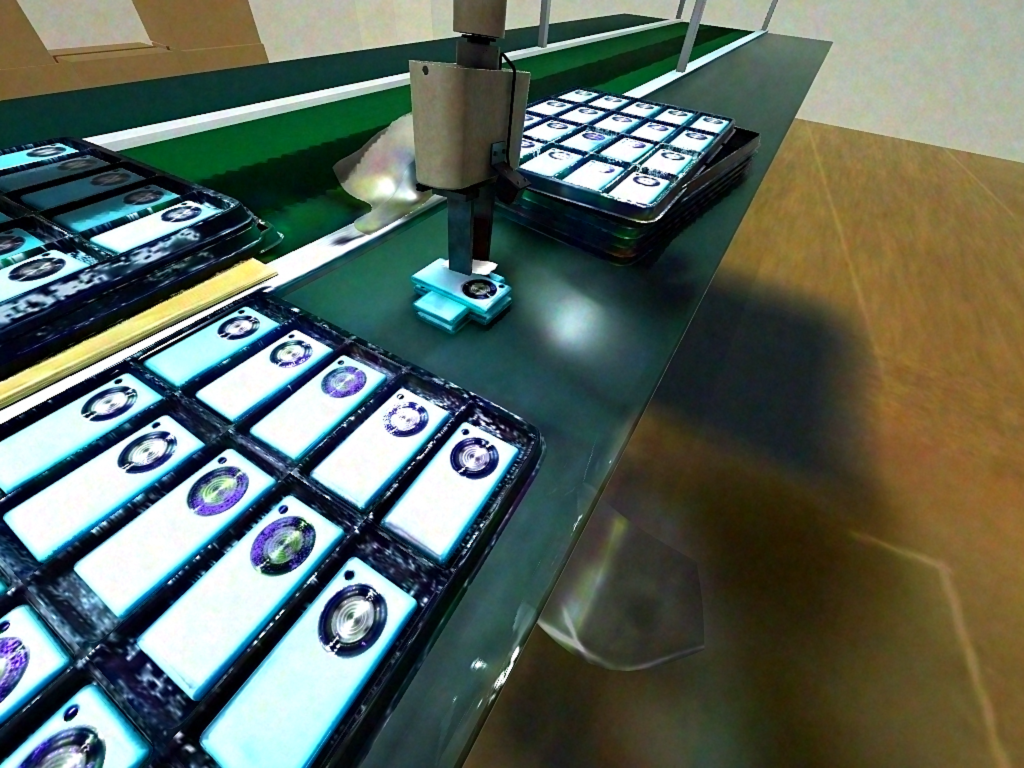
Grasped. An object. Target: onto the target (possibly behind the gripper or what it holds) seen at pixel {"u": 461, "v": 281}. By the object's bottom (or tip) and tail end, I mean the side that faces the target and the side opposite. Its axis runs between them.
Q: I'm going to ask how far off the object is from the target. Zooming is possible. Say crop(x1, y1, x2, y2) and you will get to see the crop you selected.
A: crop(400, 150, 610, 360)
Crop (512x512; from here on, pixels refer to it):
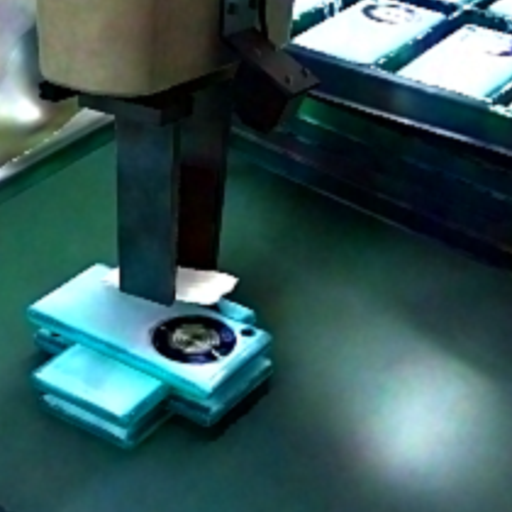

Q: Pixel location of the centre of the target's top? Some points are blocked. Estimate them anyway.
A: (148, 319)

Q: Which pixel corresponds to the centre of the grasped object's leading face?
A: (170, 285)

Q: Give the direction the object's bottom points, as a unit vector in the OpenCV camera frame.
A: [-0.01, 0.80, 0.60]

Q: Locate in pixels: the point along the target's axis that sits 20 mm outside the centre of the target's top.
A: (147, 281)

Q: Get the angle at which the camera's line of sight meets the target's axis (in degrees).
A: 57°

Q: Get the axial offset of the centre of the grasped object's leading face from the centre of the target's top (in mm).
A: 11 mm

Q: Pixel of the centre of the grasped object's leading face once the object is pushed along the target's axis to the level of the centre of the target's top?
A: (170, 305)

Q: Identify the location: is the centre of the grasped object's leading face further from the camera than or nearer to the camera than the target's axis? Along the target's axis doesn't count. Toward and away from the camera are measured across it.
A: further

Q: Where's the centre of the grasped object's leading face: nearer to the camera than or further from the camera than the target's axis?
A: further

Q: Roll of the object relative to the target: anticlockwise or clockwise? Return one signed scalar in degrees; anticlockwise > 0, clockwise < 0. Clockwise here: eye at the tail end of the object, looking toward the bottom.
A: 6

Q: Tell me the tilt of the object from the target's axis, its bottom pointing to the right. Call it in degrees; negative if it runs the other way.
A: 2

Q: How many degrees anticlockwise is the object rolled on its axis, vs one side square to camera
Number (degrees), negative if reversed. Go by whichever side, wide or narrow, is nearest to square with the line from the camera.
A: -31

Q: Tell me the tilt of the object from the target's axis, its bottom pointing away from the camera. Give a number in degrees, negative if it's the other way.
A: -11

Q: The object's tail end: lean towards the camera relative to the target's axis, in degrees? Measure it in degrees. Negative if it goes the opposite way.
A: -11
